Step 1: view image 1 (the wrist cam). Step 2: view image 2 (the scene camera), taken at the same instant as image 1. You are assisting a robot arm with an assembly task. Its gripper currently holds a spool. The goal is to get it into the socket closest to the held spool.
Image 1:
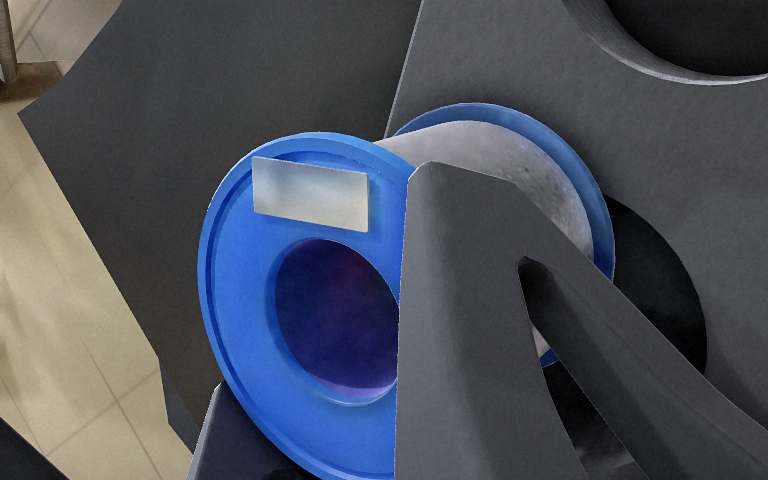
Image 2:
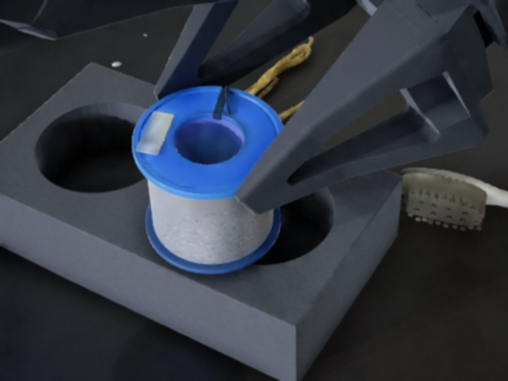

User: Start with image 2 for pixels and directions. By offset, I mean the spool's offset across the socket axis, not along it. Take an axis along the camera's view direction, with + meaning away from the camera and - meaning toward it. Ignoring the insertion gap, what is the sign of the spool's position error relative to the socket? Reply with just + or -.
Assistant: -
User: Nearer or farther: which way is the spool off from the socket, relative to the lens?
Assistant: Nearer
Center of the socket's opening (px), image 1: (544,330)
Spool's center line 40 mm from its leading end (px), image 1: (336,320)
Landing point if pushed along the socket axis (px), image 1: (486,237)
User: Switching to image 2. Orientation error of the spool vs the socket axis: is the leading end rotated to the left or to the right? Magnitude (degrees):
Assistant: Left, 1°
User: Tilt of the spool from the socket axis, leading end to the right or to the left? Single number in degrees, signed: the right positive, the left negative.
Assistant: -1
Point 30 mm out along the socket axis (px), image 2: (259,147)
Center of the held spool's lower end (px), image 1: (479,241)
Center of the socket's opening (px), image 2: (262,210)
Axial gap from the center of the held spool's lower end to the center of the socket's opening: 3.0 mm
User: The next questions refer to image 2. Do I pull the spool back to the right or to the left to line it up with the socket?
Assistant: right
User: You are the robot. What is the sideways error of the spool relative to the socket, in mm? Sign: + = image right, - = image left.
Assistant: -17.5 mm
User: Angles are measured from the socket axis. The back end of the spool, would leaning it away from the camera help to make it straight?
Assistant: Yes
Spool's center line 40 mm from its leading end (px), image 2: (209,140)
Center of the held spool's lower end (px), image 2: (213,220)
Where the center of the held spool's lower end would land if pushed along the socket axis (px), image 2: (213,226)
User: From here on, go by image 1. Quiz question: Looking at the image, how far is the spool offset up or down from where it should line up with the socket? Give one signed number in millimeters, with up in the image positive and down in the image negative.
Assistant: +14.9 mm
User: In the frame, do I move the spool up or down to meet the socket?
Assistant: down
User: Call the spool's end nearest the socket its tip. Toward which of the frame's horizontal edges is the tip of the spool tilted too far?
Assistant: Toward the top edge
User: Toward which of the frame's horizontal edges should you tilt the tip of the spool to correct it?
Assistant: Toward the bottom edge
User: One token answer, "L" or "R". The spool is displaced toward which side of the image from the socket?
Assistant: L
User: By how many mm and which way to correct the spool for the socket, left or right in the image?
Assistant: 11.3 mm right
